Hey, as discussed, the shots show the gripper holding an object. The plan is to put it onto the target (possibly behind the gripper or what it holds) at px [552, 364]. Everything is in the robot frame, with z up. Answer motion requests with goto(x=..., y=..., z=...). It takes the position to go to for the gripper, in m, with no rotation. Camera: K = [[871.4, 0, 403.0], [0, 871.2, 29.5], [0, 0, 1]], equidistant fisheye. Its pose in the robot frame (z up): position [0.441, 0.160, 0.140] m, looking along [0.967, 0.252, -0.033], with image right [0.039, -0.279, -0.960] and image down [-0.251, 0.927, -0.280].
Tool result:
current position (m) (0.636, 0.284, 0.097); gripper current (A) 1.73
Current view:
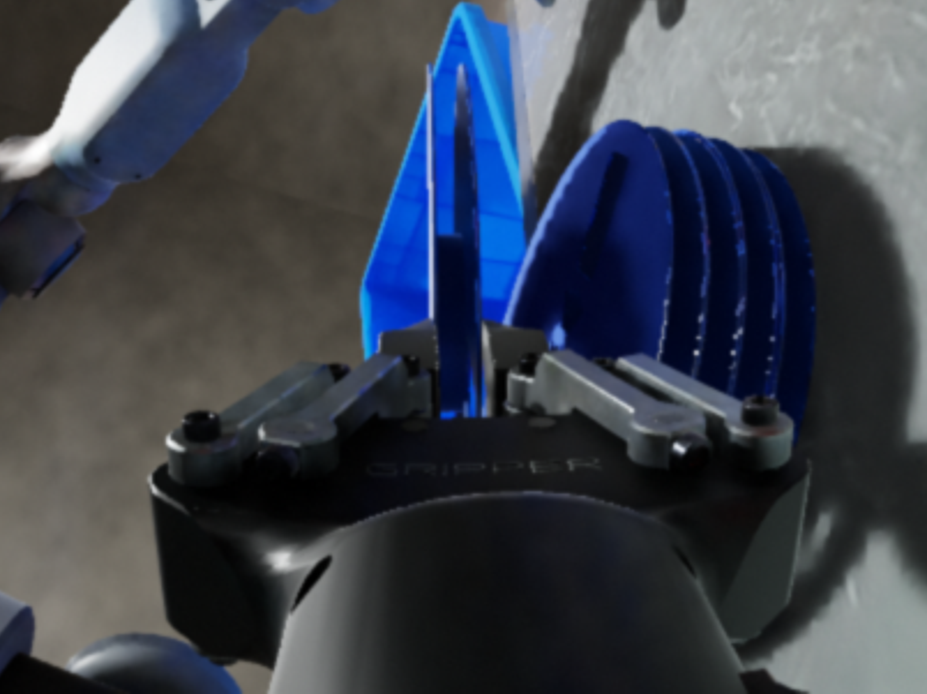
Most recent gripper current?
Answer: 1.73 A
